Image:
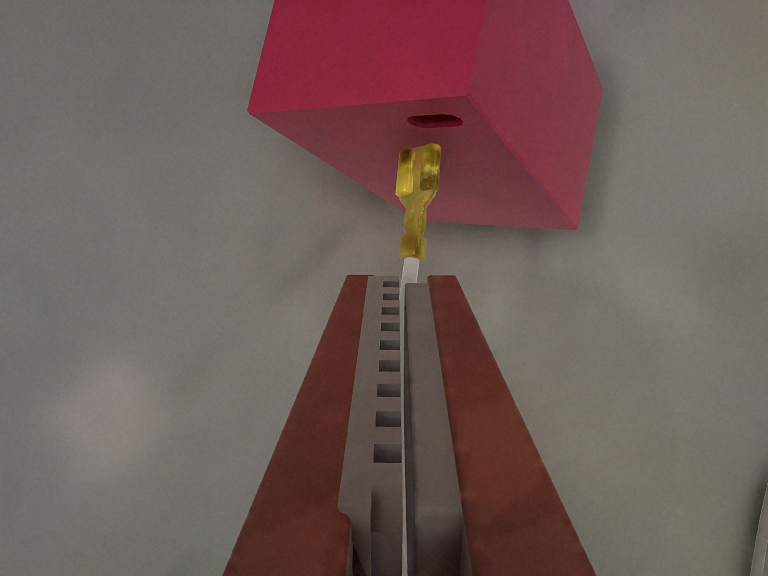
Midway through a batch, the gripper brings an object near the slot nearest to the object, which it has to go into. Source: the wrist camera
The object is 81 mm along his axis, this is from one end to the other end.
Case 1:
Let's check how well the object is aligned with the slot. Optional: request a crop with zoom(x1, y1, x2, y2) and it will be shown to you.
zoom(320, 60, 550, 290)
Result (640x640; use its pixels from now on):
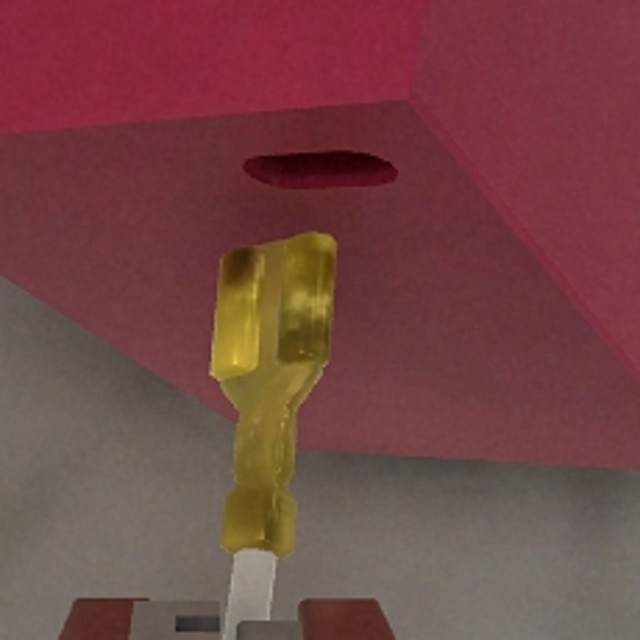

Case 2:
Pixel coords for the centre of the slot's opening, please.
[318, 170]

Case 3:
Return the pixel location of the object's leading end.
[277, 240]

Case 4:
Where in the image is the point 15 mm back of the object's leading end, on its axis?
[269, 493]

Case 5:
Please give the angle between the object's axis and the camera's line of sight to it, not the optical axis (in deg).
61

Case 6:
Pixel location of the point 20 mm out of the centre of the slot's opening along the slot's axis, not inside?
[239, 543]

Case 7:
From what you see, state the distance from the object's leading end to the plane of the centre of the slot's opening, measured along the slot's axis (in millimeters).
1.6

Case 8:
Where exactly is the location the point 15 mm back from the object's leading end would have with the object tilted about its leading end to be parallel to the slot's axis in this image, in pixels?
[222, 497]

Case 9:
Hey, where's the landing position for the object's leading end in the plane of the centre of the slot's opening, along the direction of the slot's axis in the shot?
[283, 214]

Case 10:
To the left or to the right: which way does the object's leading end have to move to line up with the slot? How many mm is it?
1.4 mm right

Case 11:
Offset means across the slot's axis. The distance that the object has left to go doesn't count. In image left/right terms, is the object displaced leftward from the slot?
Yes

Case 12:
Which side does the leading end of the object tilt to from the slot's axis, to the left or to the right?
left

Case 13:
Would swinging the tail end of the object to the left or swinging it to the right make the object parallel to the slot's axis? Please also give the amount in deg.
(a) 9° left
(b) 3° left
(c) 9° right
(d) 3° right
a

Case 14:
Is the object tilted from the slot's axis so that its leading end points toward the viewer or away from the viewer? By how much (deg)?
8° away

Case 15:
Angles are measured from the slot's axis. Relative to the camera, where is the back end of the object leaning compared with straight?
Toward the camera

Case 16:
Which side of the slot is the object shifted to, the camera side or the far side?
The far side, 6.6 mm.
